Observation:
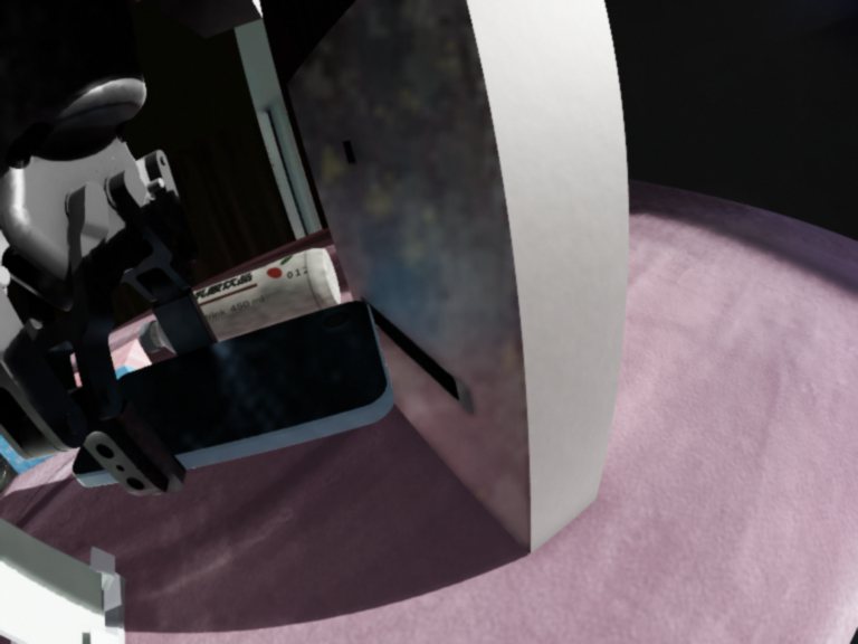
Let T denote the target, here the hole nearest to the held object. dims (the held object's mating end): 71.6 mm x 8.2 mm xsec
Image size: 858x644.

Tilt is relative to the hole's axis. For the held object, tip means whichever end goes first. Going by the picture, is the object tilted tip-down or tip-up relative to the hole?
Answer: tip-down
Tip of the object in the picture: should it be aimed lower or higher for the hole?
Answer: higher
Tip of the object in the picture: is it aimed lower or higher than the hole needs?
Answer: lower
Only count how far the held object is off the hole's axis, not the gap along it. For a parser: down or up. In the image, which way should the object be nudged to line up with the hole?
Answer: down
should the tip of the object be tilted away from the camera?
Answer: yes
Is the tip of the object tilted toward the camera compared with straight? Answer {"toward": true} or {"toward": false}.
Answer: {"toward": true}
